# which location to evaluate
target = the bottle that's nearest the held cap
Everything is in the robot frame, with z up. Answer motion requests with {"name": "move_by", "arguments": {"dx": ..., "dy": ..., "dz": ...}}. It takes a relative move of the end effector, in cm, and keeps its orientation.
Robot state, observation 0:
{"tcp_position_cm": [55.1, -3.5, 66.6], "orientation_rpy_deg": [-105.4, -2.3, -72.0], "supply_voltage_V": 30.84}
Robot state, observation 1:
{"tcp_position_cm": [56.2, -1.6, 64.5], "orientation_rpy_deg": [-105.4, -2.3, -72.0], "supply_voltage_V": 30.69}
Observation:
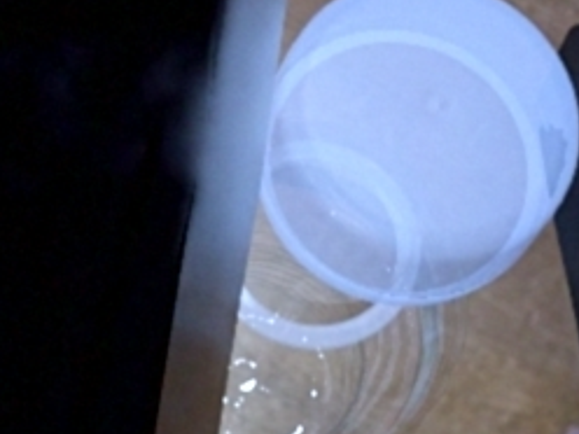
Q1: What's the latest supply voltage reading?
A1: 30.69 V
